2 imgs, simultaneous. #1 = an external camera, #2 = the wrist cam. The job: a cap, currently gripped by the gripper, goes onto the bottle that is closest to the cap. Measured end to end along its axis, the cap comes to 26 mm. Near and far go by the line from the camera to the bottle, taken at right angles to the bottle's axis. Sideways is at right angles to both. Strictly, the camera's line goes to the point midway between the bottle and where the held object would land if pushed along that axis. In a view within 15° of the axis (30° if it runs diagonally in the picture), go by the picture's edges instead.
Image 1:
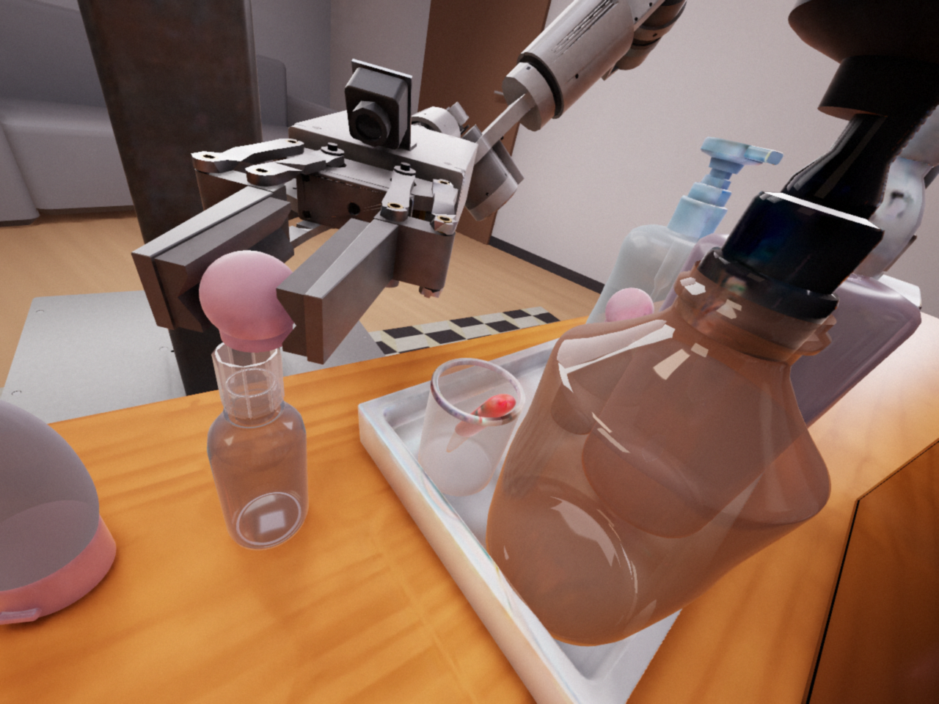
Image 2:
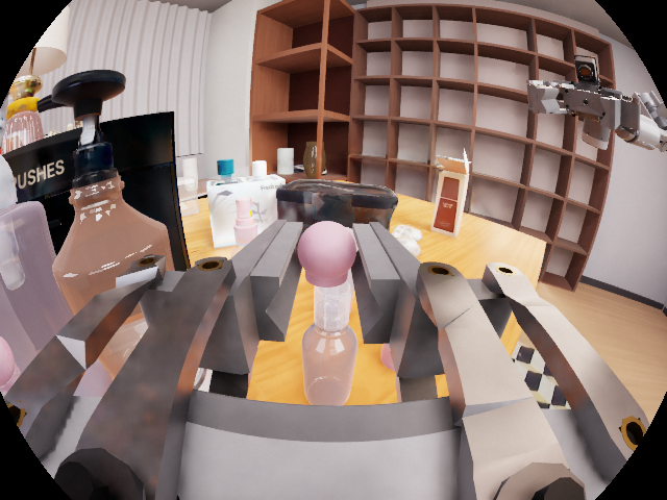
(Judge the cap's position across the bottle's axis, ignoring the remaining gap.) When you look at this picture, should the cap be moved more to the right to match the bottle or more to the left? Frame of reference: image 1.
left
